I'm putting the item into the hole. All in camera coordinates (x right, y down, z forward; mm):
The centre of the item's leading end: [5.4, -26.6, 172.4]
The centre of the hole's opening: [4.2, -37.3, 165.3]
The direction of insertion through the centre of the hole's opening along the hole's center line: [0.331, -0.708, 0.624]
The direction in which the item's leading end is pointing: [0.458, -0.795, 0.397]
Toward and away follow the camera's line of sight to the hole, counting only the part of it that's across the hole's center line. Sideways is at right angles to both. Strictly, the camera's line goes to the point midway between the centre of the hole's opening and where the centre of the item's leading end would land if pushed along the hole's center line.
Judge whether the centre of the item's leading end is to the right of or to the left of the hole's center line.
Right
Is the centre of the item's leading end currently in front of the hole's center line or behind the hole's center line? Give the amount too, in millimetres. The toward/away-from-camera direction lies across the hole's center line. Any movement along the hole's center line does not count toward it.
Behind, 10.8 mm
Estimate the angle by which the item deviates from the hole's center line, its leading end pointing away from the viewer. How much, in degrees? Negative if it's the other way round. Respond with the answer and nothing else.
-15
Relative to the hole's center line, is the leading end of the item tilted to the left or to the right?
Right
